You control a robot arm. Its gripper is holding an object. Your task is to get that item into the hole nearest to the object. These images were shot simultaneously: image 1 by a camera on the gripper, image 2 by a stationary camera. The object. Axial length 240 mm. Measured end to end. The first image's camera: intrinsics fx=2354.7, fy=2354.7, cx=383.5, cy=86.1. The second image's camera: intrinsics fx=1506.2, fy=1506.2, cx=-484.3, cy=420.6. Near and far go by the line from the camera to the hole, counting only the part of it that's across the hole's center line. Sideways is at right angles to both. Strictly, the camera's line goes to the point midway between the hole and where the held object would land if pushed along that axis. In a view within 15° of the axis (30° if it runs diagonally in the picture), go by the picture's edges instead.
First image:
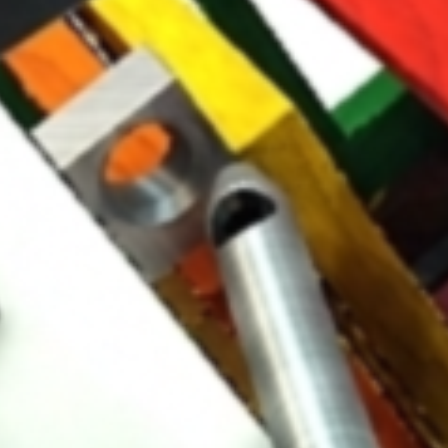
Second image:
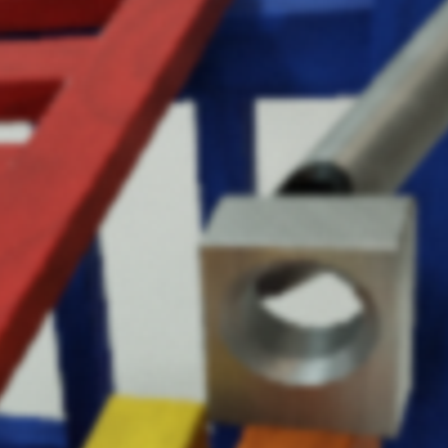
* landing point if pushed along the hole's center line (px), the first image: [217, 160]
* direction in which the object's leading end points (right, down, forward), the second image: [-0.69, 0.58, -0.44]
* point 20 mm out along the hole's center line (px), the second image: [357, 160]
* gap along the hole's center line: 4.8 mm
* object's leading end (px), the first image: [237, 182]
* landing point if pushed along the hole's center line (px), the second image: [246, 307]
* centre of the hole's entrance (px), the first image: [155, 171]
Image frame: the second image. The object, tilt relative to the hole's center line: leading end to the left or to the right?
left
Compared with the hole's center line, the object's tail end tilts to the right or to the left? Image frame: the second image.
right
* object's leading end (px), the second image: [258, 278]
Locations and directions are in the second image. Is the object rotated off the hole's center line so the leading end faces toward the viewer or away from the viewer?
away
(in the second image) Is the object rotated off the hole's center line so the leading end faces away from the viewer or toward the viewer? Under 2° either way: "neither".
away
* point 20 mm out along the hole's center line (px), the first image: [242, 270]
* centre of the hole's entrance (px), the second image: [315, 273]
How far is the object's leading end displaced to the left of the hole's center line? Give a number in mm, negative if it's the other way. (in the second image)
+3.9
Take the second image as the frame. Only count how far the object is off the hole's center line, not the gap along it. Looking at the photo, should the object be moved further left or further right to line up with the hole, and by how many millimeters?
Further right, 3.9 mm
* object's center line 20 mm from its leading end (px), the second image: [360, 162]
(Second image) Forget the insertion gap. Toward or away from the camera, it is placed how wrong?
Too far away from the camera
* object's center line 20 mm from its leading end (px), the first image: [278, 306]
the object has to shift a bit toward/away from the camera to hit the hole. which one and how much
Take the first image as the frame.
toward, 3.9 mm
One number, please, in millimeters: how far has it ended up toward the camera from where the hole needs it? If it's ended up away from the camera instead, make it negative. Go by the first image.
-3.9 mm
